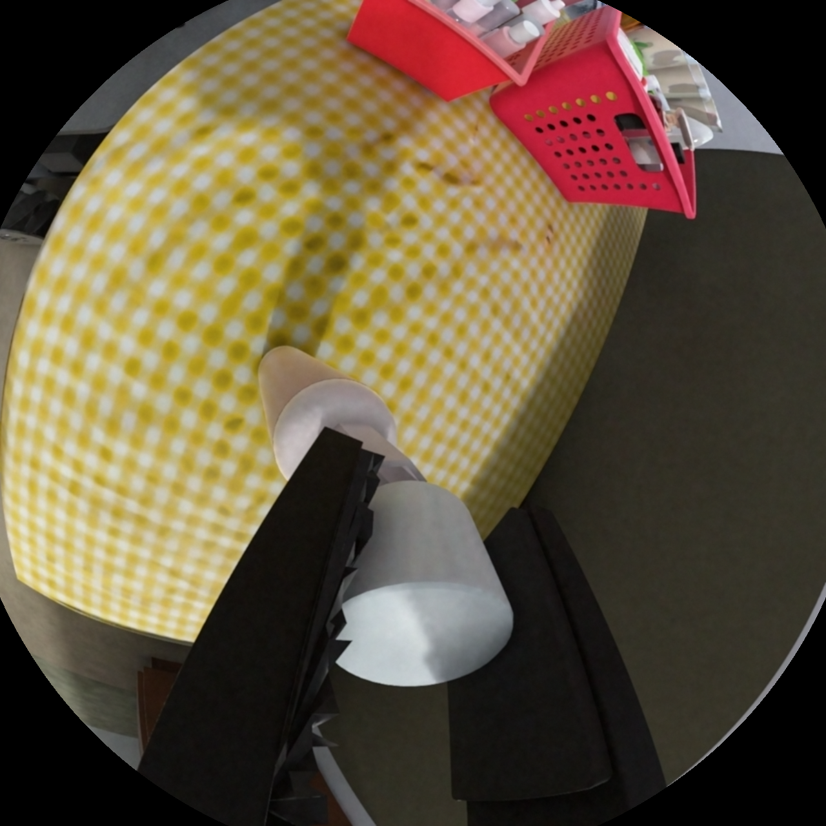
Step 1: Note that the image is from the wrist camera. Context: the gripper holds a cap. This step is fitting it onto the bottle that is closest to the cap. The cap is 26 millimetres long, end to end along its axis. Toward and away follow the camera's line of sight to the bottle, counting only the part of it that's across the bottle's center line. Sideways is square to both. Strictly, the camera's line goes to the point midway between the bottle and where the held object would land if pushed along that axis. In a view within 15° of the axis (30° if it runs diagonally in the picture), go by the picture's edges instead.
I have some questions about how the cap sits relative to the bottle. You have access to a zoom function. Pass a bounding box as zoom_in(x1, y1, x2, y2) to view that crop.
zoom_in(290, 410, 590, 710)
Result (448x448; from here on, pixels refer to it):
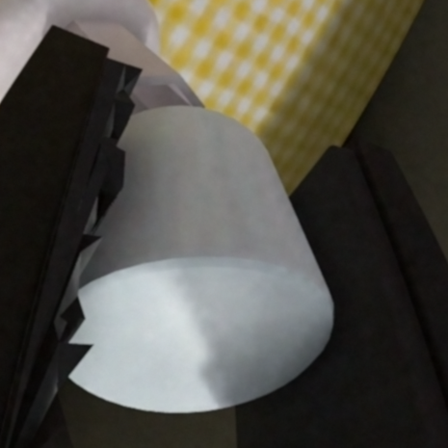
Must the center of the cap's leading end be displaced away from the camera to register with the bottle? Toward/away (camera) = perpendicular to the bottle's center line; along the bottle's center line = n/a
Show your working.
Leading end at (177, 191), bottle at (142, 138)
Gap along the axis ≈ 8.4 mm
Pushed straight on, it lands at (147, 157)
Its miss has a component of 17.4 px away from the camera
Scale that way ≈ 5.02 px/mm
Offset = 17.4 / 5.02 = 3.5 mm
Answer: No
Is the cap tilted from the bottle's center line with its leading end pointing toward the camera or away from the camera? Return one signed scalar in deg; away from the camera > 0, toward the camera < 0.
21
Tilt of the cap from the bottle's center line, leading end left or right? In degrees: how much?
20° right
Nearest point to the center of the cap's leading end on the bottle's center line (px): (173, 172)
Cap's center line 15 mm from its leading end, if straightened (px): (246, 266)
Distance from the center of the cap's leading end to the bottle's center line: 3.7 mm
